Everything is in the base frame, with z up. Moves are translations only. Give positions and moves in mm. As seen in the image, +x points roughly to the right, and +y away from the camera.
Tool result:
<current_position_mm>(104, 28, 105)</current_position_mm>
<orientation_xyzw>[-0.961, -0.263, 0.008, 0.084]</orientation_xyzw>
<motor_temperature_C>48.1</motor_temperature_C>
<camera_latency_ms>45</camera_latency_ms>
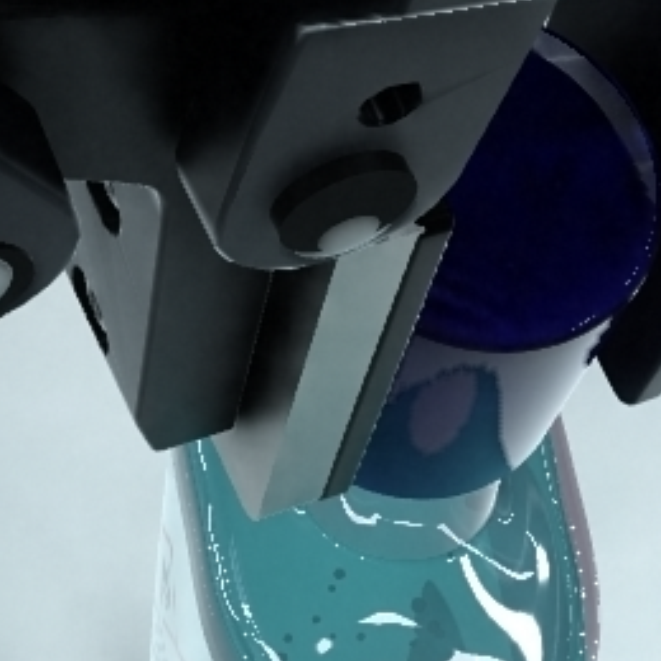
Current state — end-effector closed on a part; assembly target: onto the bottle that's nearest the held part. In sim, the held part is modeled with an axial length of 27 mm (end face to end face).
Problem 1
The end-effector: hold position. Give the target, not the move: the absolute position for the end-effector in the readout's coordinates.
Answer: (104, 28, 105)
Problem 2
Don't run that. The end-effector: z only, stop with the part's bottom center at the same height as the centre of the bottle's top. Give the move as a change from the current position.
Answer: (0, 0, -12)
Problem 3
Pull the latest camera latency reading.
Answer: 45 ms
